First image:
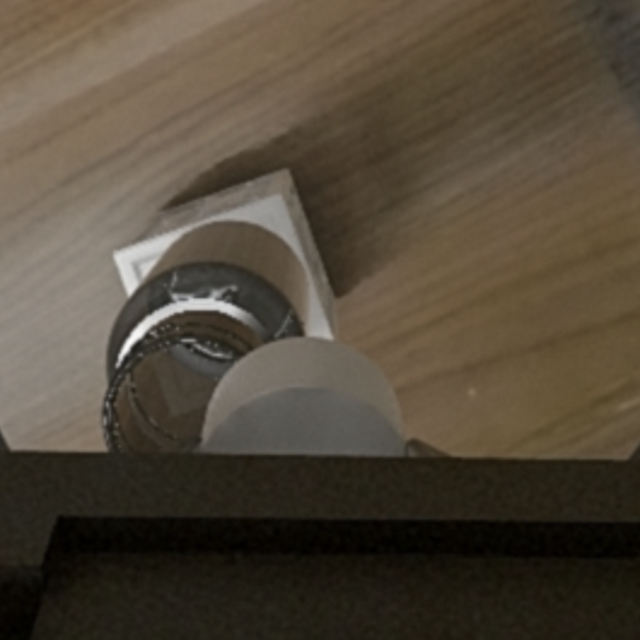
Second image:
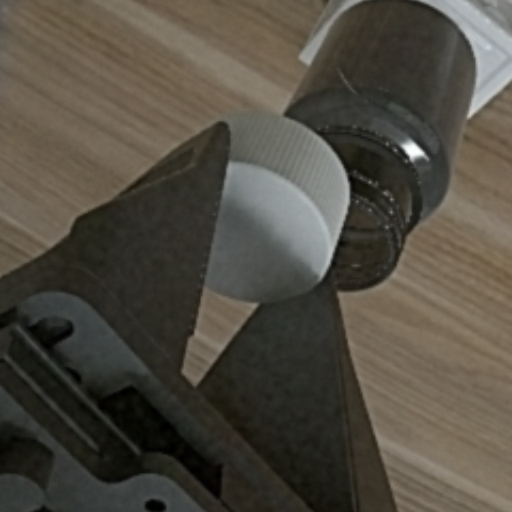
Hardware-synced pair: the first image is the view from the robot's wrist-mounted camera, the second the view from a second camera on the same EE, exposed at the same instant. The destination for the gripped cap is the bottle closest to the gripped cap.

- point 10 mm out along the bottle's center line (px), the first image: (178, 444)
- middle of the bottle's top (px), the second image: (327, 243)
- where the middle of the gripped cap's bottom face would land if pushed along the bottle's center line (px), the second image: (271, 171)
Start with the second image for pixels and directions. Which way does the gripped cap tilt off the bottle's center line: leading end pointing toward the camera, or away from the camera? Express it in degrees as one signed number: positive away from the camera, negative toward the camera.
5
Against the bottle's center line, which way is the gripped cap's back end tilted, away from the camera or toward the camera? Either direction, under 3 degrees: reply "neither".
toward
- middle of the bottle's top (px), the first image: (186, 419)
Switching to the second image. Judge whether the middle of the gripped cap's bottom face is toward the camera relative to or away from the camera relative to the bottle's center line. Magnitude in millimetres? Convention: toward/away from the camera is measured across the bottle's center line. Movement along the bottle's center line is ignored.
toward, 13.4 mm
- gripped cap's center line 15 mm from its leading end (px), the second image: (245, 227)
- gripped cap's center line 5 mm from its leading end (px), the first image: (303, 444)
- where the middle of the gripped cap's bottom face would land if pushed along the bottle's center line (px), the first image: (304, 419)
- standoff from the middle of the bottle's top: 4.2 mm
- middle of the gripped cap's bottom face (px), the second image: (264, 183)
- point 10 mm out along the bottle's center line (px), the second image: (315, 274)
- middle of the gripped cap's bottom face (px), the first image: (303, 429)
